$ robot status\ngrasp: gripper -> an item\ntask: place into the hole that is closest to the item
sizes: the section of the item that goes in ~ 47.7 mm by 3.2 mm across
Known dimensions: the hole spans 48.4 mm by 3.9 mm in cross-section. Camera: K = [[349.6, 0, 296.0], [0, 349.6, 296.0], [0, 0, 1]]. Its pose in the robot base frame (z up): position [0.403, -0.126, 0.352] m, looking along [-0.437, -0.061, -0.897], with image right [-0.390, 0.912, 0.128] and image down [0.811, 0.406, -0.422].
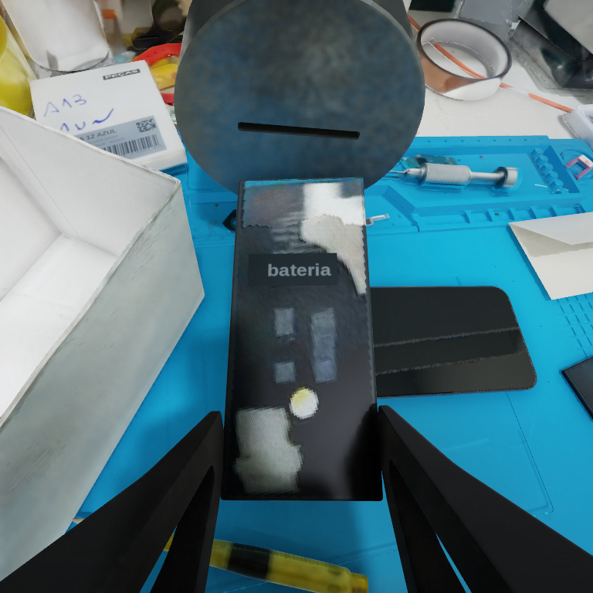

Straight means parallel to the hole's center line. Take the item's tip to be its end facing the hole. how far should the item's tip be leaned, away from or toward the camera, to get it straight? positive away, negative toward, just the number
+8°
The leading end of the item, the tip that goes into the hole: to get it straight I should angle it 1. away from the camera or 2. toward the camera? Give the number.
1
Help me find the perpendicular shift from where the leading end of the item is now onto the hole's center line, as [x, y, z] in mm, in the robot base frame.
[0.1, -0.2, 5.0]
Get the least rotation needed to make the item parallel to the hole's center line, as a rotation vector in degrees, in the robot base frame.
[4, -8, 1]
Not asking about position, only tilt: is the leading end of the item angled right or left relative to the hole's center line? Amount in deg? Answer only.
right, 2 deg
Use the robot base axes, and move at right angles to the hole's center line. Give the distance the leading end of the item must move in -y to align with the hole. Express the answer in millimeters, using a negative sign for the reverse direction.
0
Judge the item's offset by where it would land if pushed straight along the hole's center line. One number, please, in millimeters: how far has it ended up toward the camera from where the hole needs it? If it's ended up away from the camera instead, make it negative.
-5 mm
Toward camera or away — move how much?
5 mm toward the camera.
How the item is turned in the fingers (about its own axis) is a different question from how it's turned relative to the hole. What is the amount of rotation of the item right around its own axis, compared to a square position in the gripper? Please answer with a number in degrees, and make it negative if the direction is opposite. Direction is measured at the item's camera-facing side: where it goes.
0
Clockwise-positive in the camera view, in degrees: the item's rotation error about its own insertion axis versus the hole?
-9°
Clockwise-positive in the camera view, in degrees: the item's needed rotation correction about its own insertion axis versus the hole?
9°
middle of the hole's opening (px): (299, 131)
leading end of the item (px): (300, 179)
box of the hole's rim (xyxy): [237, 121, 360, 140]
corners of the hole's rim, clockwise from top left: (237, 121), (360, 131), (358, 140), (237, 130)
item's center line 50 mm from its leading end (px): (300, 305)
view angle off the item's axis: 55 deg
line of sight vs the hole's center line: 40 deg
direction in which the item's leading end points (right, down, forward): [0.00, -0.96, 0.29]
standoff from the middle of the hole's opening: 20 mm
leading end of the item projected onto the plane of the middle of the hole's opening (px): (298, 141)
